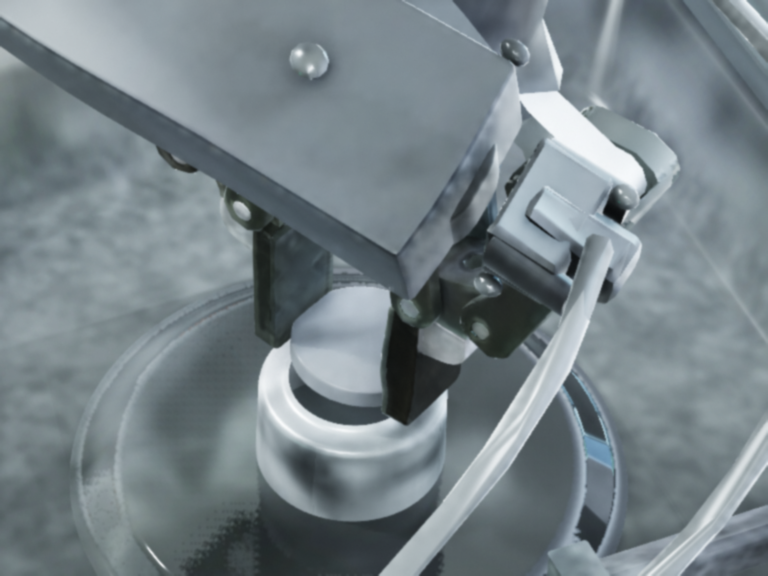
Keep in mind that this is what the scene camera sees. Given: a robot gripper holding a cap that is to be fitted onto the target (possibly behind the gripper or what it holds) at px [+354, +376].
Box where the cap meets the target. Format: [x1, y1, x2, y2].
[270, 240, 520, 490]
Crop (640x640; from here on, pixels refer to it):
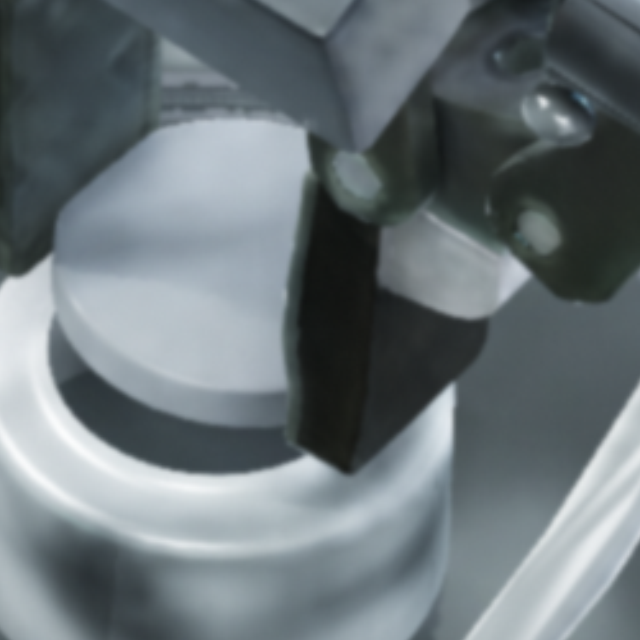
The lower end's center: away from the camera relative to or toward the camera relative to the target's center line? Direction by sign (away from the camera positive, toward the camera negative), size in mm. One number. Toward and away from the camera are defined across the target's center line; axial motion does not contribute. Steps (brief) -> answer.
Lower end at (239, 292), target at (216, 349)
Gap along the axis ≈ 5.3 mm
Pushed straight on, it lands at (236, 331)
Its miss has a component of 19.0 px away from the camera
Scale that way ≈ 8.03 px/mm
Offset = 19.0 / 8.03 = 2.4 mm
So: 2.4
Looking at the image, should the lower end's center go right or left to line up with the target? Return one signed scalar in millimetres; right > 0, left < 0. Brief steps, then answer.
Lower end at (239, 292), target at (216, 349)
Gap along the axis ≈ 5.3 mm
Pushed straight on, it lands at (236, 331)
Its miss has a component of 19.6 px right
Scale that way ≈ 10.84 px/mm
Offset = 19.6 / 10.84 = 1.8 mm
So: -1.8
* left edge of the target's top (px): (38, 339)
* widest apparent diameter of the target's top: 355 px
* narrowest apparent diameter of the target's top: 261 px
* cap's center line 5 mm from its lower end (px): (242, 254)
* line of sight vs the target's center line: 42°
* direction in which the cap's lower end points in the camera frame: [-0.07, 0.71, 0.70]
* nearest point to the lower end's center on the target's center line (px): (218, 310)
